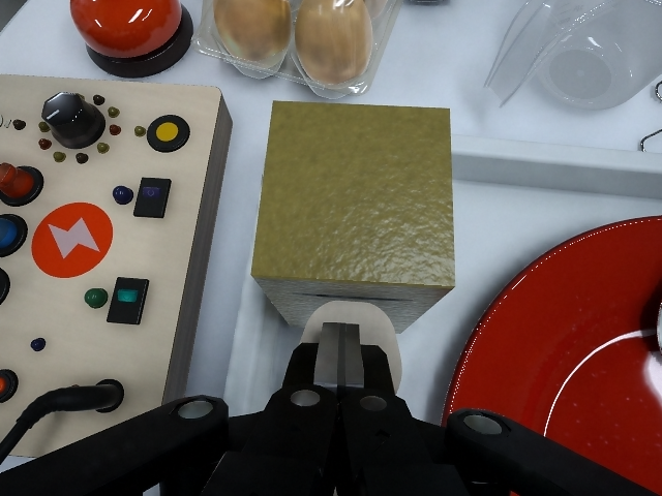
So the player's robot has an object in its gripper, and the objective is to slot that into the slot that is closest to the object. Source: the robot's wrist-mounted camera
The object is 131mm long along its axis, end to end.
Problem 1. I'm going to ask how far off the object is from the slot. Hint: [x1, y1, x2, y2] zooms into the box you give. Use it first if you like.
[220, 210, 410, 400]
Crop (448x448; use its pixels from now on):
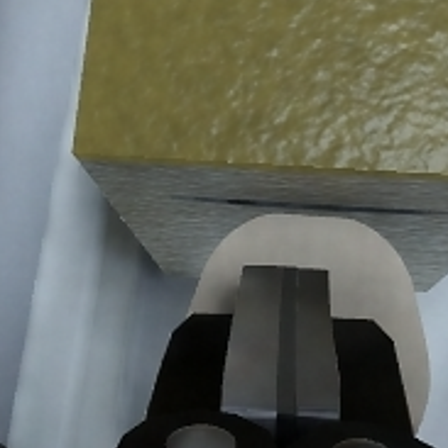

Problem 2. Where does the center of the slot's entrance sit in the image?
(311, 206)

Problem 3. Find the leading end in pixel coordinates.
(311, 216)

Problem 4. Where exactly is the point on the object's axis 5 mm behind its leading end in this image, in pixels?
(308, 254)

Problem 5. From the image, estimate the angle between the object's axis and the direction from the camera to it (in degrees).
78

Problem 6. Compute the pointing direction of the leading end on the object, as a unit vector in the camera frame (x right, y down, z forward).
[0.07, -0.94, 0.32]

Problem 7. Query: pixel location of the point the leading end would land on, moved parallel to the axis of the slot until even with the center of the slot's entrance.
(312, 198)

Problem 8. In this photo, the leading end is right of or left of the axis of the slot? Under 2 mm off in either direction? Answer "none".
none

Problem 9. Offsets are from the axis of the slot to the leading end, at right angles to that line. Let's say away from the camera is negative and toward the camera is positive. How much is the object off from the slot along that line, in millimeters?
+5.8 mm

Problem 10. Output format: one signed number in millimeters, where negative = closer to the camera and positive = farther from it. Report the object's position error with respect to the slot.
-5.8
